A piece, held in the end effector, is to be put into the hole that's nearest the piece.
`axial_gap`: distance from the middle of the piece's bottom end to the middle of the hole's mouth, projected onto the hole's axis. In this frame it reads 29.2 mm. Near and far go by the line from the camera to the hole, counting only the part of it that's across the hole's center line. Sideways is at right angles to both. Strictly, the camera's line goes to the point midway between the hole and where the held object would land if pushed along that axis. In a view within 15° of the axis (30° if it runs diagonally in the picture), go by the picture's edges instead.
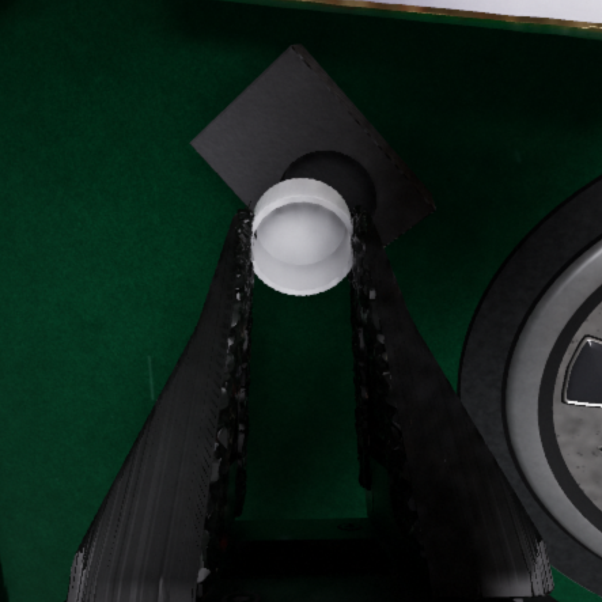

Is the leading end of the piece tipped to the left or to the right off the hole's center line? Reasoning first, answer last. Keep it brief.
Leading end at (301, 223)
10 mm back along its center line: (301, 238)
If it were straight, that would be at (295, 236)
The difference has a component of 6.8 px to the right
At about 3.53 px/mm, that's 6.8 / 3.53 = 1.9 mm
Its tail end leans asin(1.9 / 10) = 11° that way, so its leading end points to the left
So: Left

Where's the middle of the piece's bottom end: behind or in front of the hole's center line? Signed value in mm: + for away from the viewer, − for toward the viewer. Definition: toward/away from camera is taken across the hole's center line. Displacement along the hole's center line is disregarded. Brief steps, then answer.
Leading end at (301, 223), hole at (326, 198)
Gap along the axis ≈ 29.2 mm
Pushed straight in, it lands at (315, 192)
Its miss has a component of 1.3 px toward the viewer
Scale that way ≈ 2.59 px/mm
Offset = 1.3 / 2.59 = 0.5 mm
So: -0.5
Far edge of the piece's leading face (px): (284, 263)
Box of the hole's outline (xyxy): [277, 150, 376, 244]
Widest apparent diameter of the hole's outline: 100 px
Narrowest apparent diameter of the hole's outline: 93 px
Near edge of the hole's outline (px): (345, 154)
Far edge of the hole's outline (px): (308, 240)
